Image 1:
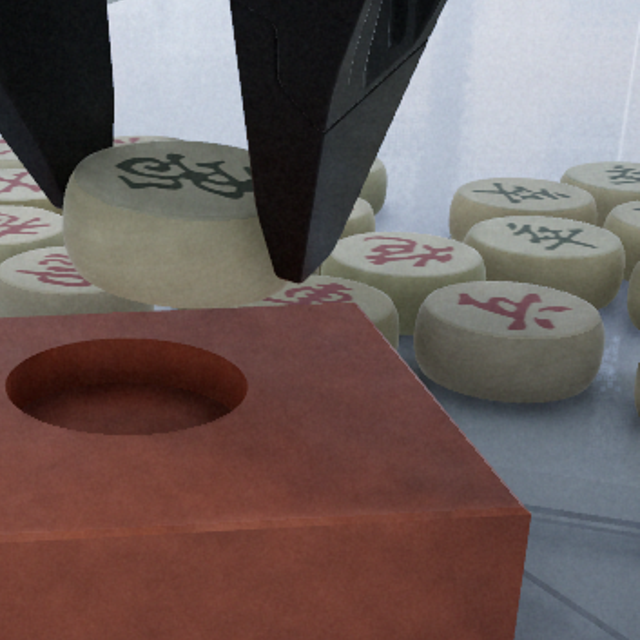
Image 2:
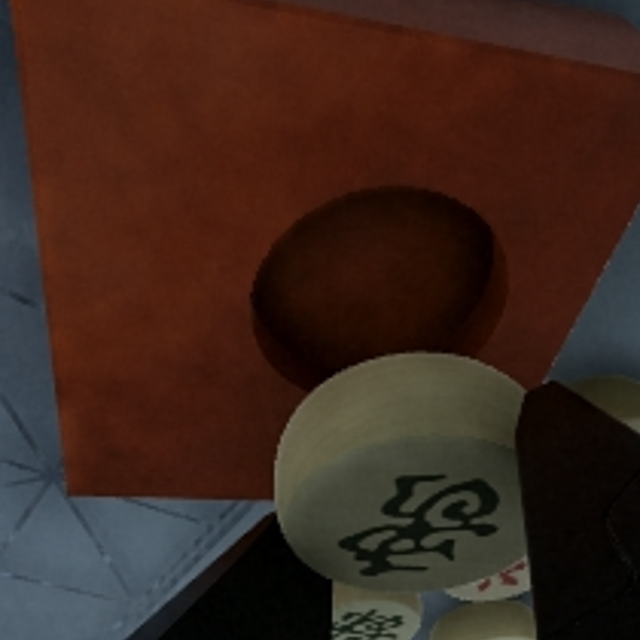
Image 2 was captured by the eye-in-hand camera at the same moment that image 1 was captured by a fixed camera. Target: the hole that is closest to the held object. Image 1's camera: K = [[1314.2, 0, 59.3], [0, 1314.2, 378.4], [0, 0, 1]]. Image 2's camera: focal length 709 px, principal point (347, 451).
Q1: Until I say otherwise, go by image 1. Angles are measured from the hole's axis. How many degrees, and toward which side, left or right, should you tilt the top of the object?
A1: 3.0 degrees, left
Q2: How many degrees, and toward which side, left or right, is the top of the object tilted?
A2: 3.0 degrees, right
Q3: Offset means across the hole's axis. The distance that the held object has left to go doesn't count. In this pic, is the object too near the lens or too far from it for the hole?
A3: Too far
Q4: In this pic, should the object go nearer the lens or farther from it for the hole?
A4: Nearer
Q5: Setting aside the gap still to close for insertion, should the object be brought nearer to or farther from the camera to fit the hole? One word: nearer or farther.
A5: nearer
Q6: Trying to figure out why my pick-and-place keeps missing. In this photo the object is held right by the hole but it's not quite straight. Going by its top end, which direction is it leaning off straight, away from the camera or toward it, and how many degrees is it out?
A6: Toward the camera, 5.3°
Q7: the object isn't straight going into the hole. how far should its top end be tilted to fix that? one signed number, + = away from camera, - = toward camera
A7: +5.3°
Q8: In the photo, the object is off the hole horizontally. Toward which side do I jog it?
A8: The left side
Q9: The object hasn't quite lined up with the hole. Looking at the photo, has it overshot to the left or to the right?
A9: It has overshot to the right.
